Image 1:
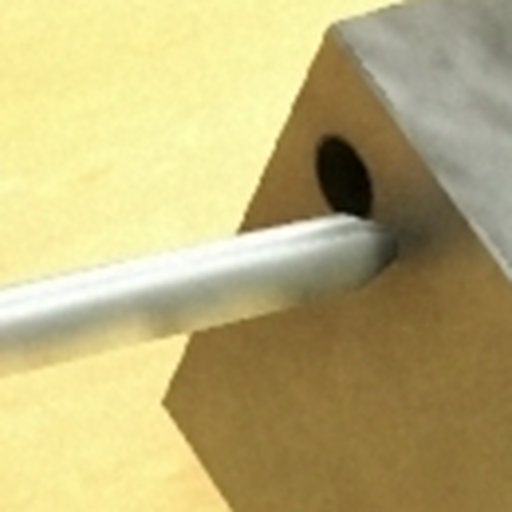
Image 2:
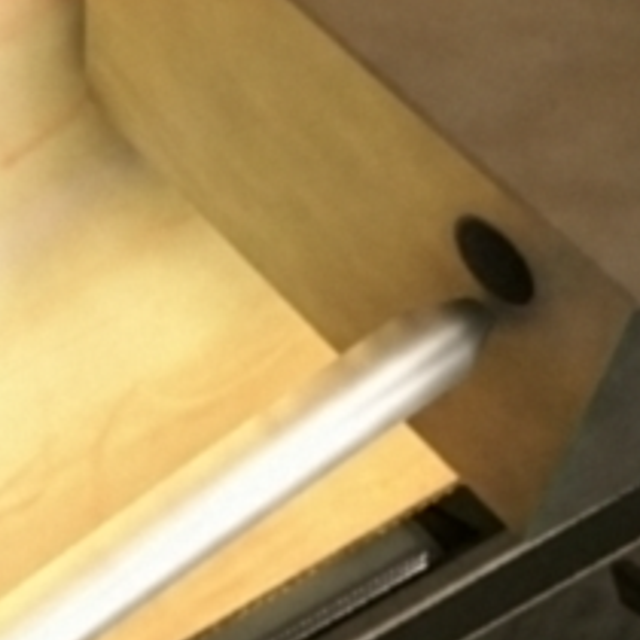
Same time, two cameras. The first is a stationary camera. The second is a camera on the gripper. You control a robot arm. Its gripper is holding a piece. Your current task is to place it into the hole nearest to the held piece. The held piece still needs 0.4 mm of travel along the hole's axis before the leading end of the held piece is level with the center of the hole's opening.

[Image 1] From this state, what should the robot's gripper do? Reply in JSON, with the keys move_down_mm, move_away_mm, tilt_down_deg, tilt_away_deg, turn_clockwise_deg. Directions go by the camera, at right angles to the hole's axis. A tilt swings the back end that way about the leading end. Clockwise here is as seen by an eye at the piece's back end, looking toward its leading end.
{"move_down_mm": -6.1, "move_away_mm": 3.2, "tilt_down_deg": 8, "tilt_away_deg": 5, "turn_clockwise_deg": 0}
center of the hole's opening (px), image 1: (344, 180)
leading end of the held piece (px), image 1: (387, 244)
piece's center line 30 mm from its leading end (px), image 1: (52, 314)
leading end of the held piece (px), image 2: (477, 313)
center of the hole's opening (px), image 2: (495, 263)
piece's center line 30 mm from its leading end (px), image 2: (149, 543)
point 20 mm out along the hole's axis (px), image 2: (238, 407)
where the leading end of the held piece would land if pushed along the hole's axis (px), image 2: (482, 310)
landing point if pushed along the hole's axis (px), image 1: (390, 243)
